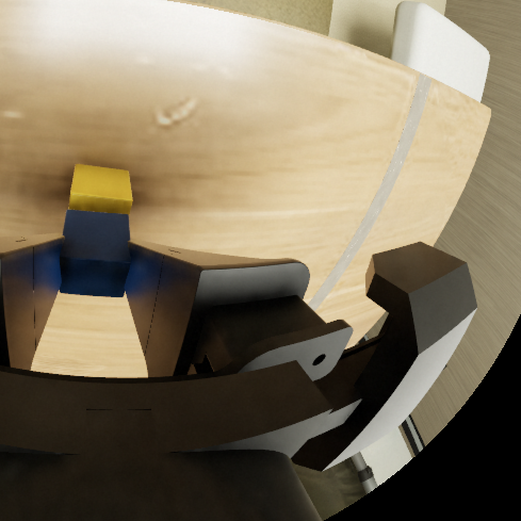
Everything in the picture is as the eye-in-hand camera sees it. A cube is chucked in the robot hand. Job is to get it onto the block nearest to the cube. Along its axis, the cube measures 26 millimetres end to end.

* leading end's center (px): [95, 231]
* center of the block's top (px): [97, 221]
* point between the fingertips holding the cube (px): [98, 244]
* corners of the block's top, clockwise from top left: [70, 192], [133, 200], [122, 245], [65, 239]
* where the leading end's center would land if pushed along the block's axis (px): [96, 220]
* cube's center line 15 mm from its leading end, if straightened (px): [94, 256]

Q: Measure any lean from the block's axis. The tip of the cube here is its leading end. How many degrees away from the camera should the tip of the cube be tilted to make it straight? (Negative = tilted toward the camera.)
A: 4.4°

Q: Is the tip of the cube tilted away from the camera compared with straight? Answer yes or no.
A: no

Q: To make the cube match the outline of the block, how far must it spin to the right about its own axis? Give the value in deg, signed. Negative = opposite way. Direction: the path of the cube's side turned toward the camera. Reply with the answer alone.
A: 3.3

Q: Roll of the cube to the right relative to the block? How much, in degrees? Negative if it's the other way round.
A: -3.3
